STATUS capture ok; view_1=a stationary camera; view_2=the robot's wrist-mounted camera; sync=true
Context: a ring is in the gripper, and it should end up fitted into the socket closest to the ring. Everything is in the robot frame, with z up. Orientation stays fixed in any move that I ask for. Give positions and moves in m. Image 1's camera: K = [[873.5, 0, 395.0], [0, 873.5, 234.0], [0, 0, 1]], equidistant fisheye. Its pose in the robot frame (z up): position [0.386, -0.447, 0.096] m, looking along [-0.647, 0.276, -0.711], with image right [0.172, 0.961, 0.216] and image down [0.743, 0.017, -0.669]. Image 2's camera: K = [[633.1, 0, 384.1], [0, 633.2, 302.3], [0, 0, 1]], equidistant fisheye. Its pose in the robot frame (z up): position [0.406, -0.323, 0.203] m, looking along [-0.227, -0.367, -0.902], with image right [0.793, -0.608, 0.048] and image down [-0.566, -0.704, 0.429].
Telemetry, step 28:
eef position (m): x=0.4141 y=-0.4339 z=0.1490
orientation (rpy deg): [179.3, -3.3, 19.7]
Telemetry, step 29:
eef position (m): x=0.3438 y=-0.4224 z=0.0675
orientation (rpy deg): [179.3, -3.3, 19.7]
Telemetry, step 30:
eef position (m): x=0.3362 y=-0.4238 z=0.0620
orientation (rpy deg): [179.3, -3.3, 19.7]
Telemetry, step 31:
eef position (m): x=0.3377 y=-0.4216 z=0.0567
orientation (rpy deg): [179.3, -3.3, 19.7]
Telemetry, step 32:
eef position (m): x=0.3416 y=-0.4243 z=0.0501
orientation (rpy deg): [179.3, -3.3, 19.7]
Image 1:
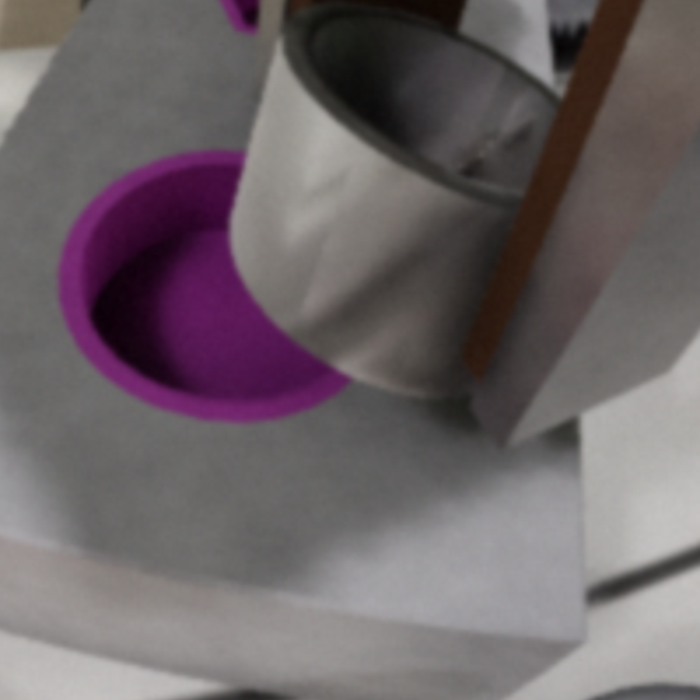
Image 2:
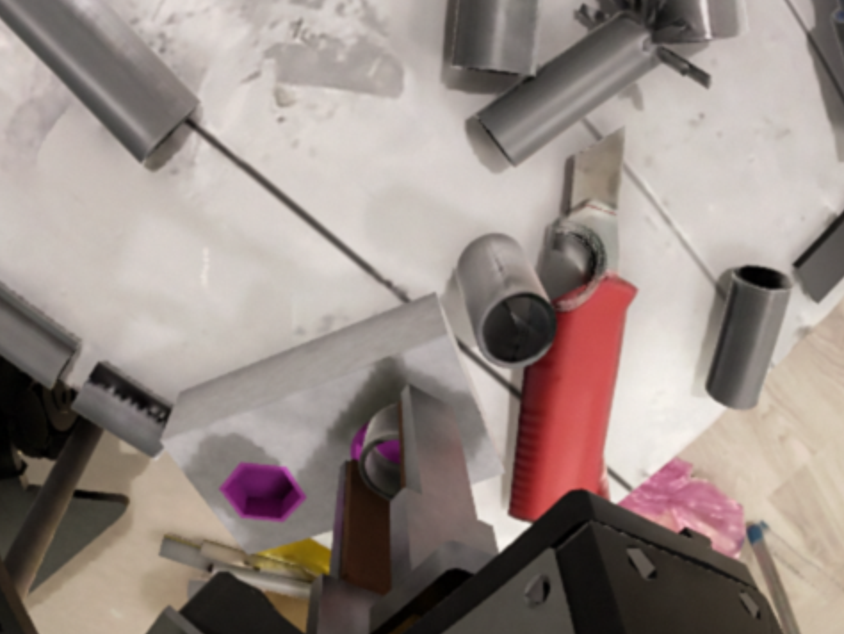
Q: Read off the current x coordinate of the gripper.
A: 0.3416

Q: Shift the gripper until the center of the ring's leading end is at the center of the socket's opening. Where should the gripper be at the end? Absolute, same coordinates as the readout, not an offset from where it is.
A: x=0.3309 y=-0.4347 z=0.0375

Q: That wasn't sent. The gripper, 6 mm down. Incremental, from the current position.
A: x=0.0000 y=0.0000 z=-0.0060
